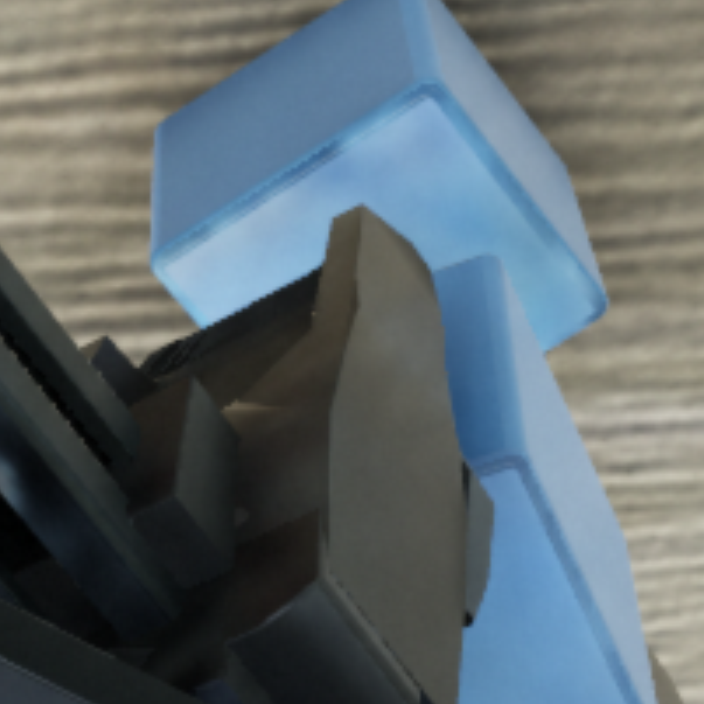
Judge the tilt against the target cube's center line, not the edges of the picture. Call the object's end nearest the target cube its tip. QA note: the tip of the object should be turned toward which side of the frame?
Left
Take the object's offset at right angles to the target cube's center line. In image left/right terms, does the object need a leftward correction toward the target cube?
No
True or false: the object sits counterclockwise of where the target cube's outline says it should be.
False.
